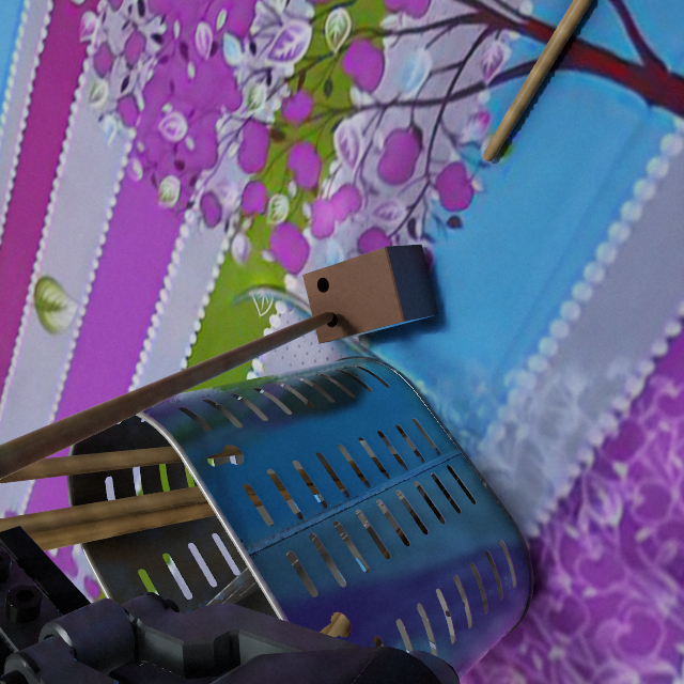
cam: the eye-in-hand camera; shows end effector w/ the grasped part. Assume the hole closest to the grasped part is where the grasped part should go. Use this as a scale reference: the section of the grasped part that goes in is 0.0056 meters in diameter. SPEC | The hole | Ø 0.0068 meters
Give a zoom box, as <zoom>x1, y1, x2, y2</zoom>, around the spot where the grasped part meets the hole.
<zoom>260, 280, 370, 390</zoom>
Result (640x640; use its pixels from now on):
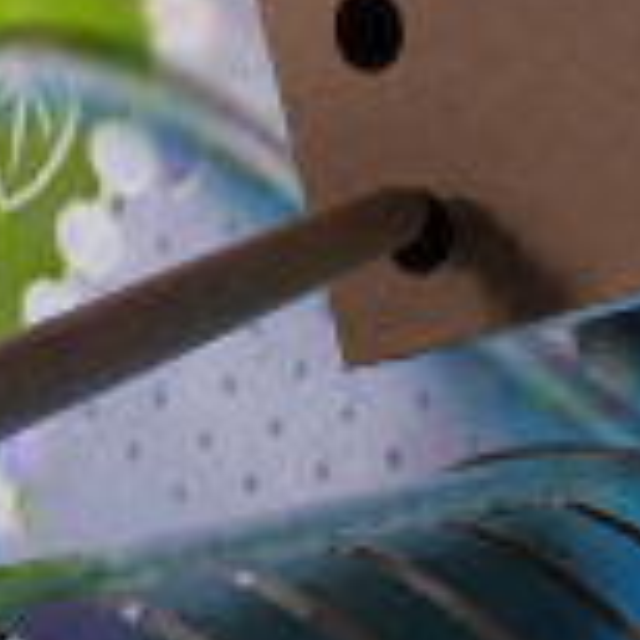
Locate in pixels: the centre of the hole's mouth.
(417, 232)
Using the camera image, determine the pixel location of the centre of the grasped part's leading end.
(408, 209)
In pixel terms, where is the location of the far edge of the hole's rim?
(383, 238)
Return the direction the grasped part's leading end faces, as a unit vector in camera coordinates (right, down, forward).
[0.41, -0.22, 0.89]
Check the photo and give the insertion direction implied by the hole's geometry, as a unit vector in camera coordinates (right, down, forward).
[0.60, -0.13, 0.79]
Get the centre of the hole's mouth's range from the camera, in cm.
34.9 cm
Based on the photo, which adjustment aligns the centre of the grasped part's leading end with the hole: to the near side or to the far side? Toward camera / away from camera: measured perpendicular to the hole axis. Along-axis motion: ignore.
far side
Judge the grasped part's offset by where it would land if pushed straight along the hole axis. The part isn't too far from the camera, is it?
No, it isn't.
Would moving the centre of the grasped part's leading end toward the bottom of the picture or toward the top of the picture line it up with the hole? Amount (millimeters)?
1.8 mm down
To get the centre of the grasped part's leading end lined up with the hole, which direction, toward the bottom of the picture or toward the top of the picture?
down
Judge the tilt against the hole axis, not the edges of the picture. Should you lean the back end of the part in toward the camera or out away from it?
away
